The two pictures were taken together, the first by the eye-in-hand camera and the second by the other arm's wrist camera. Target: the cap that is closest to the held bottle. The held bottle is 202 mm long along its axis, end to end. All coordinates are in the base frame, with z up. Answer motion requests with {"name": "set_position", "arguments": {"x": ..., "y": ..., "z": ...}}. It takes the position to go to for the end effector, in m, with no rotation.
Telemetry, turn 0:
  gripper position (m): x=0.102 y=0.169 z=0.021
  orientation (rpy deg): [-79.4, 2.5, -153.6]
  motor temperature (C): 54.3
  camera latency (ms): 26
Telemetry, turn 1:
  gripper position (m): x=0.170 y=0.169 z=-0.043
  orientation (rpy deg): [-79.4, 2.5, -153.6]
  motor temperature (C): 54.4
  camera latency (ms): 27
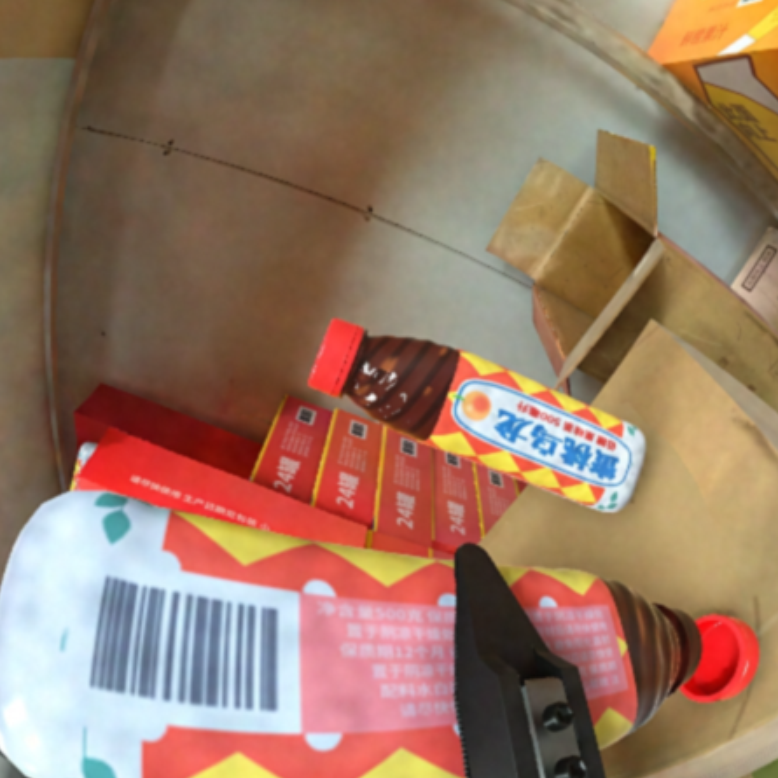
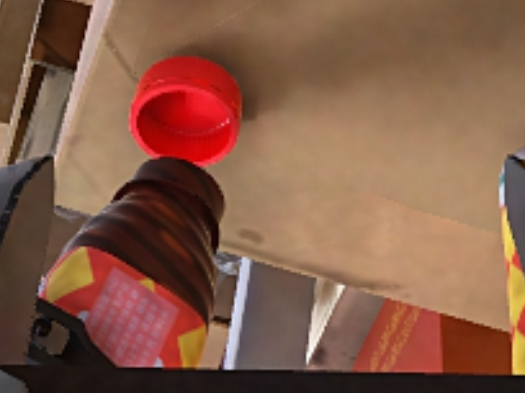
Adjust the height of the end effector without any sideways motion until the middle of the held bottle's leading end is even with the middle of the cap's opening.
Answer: {"name": "set_position", "arguments": {"x": 0.170, "y": 0.169, "z": -0.075}}

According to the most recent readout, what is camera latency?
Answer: 27 ms

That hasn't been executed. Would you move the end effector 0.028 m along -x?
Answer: {"name": "set_position", "arguments": {"x": 0.142, "y": 0.169, "z": -0.043}}
